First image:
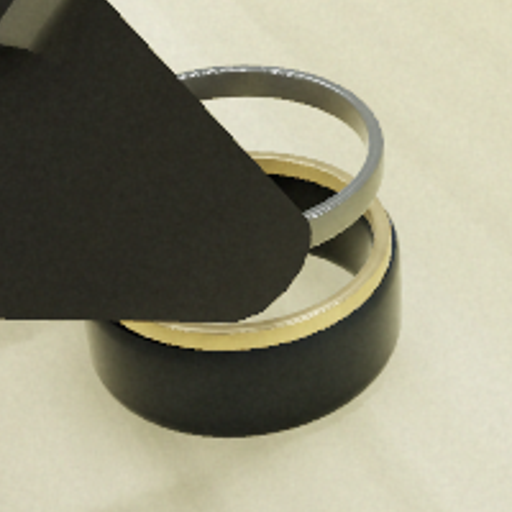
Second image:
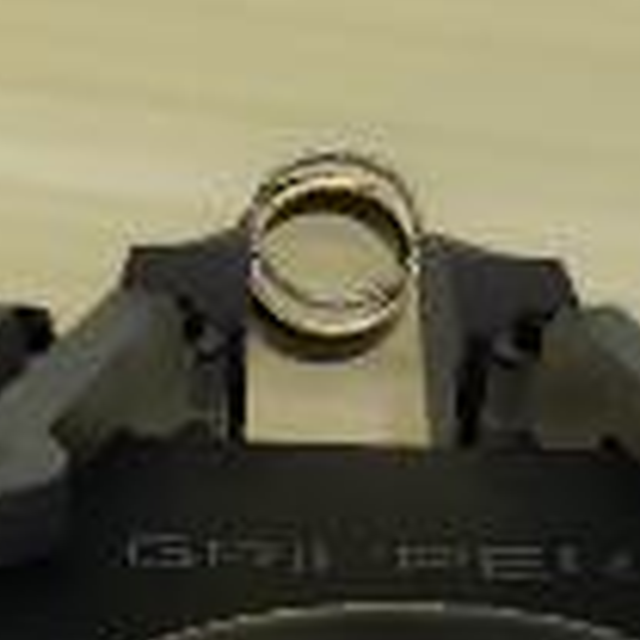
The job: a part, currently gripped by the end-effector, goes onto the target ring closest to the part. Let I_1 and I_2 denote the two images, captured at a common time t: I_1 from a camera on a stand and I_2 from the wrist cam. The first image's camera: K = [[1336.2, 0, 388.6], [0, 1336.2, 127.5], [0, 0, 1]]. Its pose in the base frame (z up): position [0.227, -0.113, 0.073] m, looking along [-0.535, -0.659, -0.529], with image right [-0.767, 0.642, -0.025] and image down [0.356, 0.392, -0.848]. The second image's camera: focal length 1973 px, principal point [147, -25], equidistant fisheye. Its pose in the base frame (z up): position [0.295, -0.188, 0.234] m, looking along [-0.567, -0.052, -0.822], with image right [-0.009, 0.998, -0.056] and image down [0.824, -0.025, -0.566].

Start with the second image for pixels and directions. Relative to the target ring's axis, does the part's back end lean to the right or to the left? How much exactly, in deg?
1° right
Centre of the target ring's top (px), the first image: [238, 231]
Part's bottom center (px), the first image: [231, 172]
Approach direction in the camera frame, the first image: [0.02, 0.85, 0.53]
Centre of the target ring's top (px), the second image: [333, 250]
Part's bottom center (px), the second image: [334, 233]
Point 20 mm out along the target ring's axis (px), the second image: [338, 172]
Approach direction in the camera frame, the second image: [0.06, 0.57, 0.82]
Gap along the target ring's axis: 5.0 mm
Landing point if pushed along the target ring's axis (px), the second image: [333, 251]
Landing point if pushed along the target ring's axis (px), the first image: [237, 231]
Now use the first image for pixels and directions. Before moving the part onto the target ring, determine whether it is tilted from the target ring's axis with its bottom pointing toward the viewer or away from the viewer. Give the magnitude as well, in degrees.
1° away
